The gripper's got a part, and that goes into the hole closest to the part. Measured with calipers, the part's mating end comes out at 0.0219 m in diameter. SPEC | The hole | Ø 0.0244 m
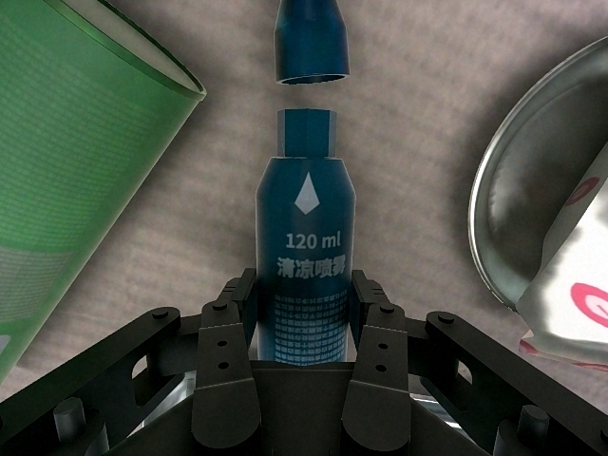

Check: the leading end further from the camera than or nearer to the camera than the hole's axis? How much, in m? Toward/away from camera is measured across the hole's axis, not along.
Unclear from this view: somewhere between 0.0140 m nearer and 0.0020 m further. A closer look or another angle would help.

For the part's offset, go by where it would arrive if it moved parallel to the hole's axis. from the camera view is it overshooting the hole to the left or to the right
to the left

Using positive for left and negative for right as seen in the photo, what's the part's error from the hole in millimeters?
+3.1 mm

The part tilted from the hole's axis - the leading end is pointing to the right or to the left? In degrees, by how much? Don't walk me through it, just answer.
right, 6°

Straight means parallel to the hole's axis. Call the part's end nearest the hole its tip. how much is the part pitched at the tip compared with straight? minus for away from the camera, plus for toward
-5°

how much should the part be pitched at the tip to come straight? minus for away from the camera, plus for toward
+5°

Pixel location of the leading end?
[307, 112]

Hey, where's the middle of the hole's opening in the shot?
[312, 79]

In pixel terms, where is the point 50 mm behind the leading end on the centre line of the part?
[304, 233]

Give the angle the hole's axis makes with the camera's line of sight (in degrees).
84°

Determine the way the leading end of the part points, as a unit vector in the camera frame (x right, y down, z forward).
[0.02, -0.97, -0.24]

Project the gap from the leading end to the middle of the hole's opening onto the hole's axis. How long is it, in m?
0.0117 m

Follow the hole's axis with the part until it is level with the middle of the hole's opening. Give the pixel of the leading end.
[304, 80]

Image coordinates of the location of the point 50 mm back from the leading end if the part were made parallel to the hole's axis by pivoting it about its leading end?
[315, 230]
